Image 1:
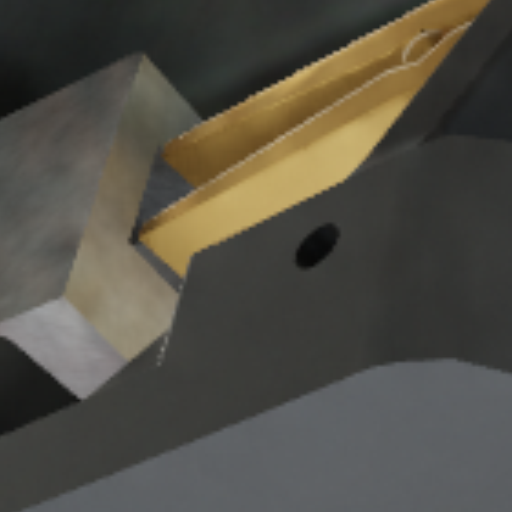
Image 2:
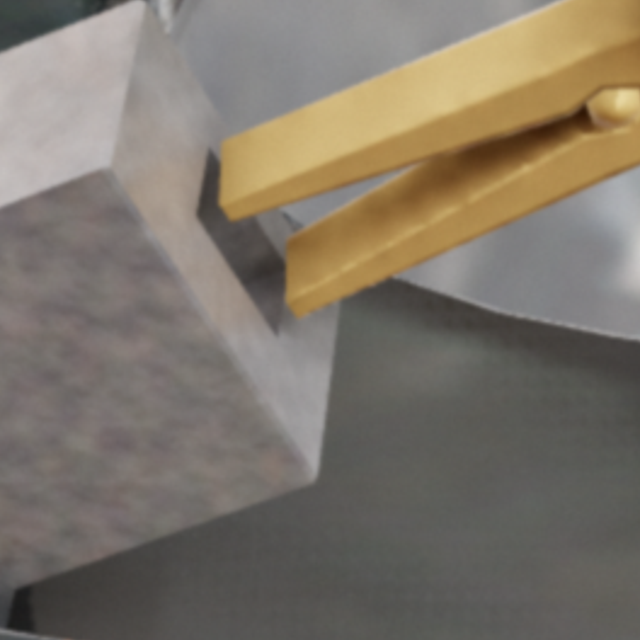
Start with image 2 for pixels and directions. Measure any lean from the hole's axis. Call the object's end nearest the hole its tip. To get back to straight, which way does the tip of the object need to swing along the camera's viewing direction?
Away from the camera

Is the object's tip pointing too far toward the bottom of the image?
Yes

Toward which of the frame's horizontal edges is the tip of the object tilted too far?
Toward the bottom edge

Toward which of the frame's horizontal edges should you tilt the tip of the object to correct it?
Toward the top edge
